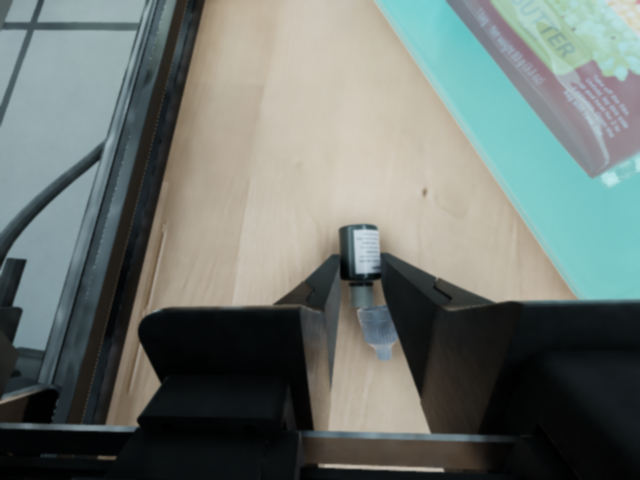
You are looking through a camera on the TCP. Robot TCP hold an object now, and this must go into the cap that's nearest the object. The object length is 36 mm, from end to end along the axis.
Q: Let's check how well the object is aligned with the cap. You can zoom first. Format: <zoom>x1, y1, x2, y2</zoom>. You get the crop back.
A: <zoom>290, 200, 420, 330</zoom>
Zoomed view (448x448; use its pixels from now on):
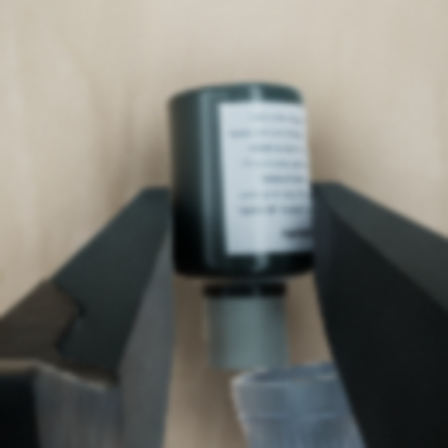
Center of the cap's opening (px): x=295, y=372
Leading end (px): x=247, y=363
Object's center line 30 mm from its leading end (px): x=235, y=137
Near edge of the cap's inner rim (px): x=298, y=380
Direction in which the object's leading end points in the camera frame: [0.03, 0.99, -0.13]
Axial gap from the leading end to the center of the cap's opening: 2.1 mm
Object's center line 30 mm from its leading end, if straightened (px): x=209, y=141
